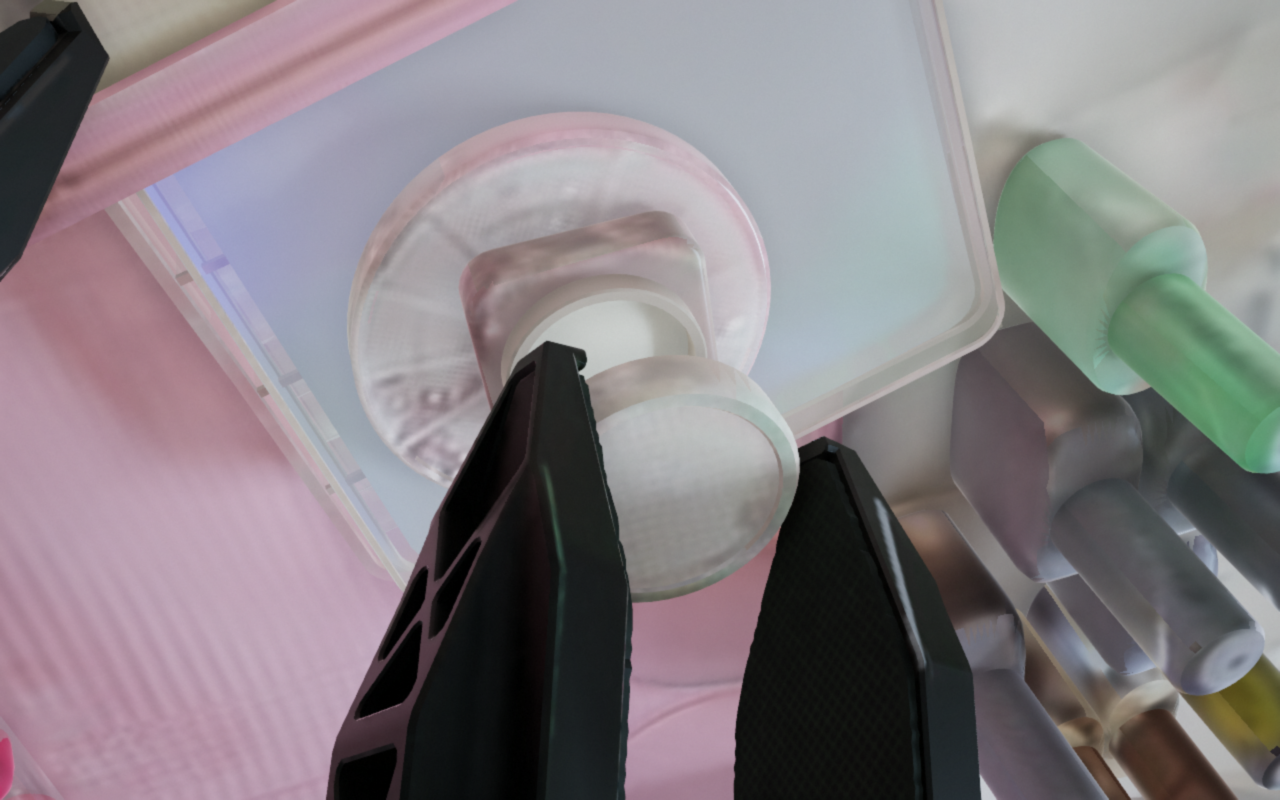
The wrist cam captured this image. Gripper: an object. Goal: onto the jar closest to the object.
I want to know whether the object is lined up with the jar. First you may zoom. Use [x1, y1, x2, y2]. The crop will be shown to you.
[330, 200, 820, 690]
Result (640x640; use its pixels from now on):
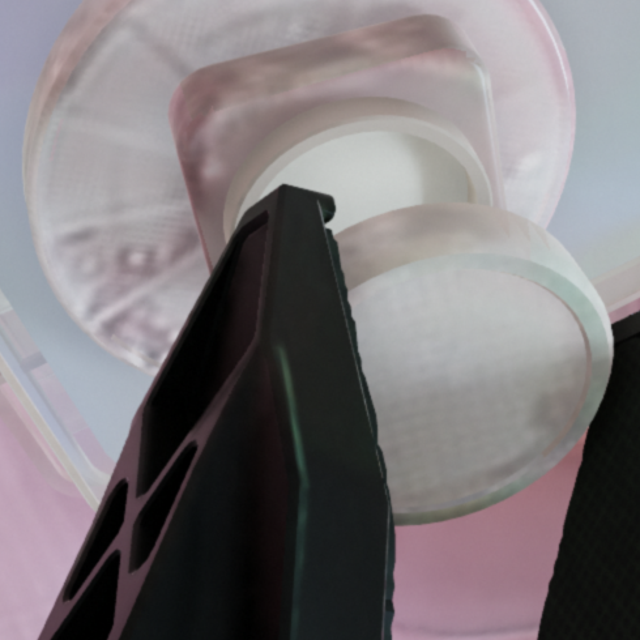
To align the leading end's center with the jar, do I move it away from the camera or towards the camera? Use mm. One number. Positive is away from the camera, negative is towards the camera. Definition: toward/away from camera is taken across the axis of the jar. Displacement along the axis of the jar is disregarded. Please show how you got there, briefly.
Leading end at (418, 350), jar at (366, 228)
Gap along the axis ≈ 21.1 mm
Pushed straight on, it lands at (355, 214)
Its miss has a component of 17.1 px towards the camera
Scale that way ≈ 8.28 px/mm
Offset = 17.1 / 8.28 = 2.1 mm
Answer: 2.1
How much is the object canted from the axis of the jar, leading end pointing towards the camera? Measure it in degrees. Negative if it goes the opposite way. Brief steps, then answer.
If it were straight, the object would be seen about 42° from end-on
It's seen about 41° from end-on
Its back end leans 42 - 41 = 1° towards the camera, so its leading end points away from the camera
Answer: -1
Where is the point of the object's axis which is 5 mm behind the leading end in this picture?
(436, 386)
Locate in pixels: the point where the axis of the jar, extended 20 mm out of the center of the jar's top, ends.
(426, 356)
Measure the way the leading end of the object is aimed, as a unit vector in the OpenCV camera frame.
[-0.28, -0.55, 0.79]
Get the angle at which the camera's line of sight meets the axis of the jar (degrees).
38 degrees
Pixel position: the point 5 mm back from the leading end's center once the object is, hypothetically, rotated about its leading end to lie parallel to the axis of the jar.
(436, 387)
